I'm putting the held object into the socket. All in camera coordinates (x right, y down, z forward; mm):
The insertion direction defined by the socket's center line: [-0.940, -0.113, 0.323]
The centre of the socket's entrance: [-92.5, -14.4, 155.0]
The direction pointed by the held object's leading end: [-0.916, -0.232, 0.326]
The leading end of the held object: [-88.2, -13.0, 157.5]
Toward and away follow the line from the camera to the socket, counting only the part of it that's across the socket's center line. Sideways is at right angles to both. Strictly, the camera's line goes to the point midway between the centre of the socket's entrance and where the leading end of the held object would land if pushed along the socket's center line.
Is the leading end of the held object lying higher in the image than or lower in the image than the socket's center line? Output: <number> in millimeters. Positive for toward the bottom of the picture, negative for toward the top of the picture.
1.0
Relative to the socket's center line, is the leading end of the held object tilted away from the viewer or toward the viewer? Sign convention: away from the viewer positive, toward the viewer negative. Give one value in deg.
1
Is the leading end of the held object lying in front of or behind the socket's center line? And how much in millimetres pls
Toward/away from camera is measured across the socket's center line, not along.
Behind, 3.8 mm
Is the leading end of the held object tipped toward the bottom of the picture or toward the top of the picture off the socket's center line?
Up
